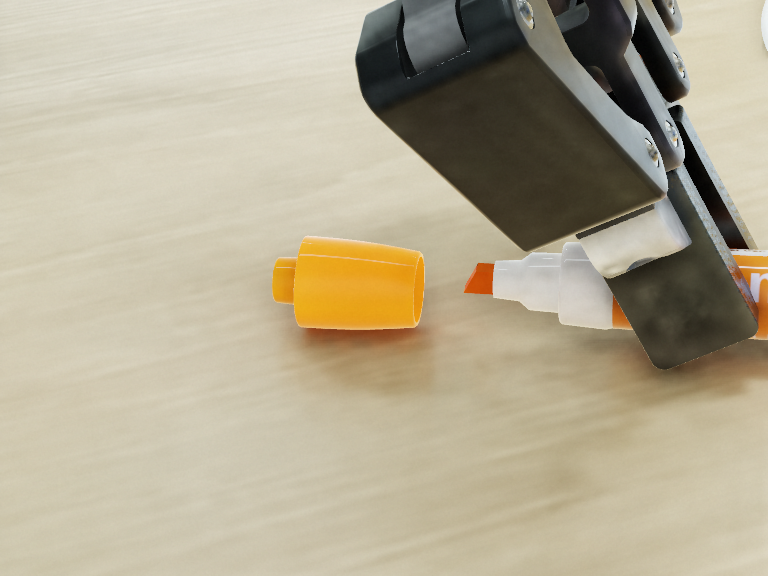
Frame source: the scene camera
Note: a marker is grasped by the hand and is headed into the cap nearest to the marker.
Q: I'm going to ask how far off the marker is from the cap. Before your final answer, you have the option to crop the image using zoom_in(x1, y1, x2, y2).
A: zoom_in(360, 130, 660, 430)
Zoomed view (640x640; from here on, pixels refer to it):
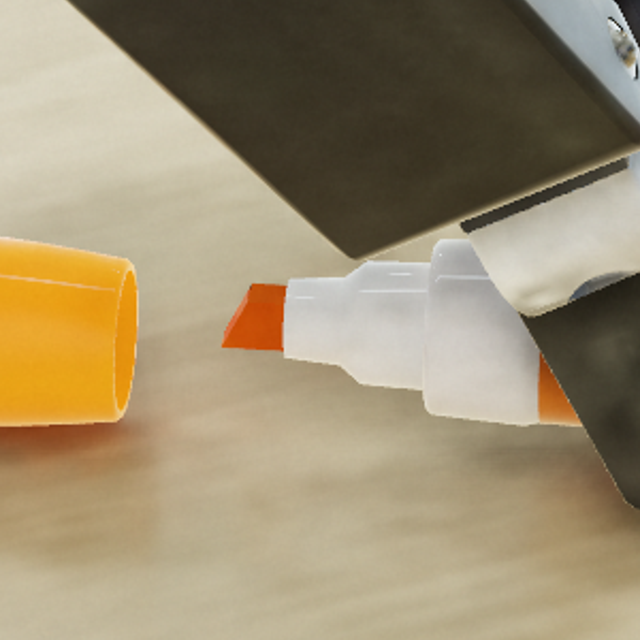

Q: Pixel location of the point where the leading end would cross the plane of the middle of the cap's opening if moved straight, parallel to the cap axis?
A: (129, 317)

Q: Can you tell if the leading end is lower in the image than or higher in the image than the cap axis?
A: higher

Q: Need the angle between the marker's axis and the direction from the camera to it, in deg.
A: 83°

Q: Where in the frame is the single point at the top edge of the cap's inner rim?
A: (130, 270)

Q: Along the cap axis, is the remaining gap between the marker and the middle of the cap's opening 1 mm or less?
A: no

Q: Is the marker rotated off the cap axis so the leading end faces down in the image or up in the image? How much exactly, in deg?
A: down, 1°

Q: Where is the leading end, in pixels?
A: (223, 323)

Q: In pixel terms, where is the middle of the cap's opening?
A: (125, 340)

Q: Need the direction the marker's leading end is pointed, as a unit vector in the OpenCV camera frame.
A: [-0.98, -0.06, 0.16]

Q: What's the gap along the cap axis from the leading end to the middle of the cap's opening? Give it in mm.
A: 8.7 mm

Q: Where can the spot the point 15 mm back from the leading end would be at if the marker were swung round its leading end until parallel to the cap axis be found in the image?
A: (386, 334)

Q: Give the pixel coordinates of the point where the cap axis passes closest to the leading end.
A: (219, 346)

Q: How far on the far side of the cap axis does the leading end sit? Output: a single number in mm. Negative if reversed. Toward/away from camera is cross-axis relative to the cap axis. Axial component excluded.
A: 1.5

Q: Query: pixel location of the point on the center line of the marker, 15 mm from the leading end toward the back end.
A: (386, 333)
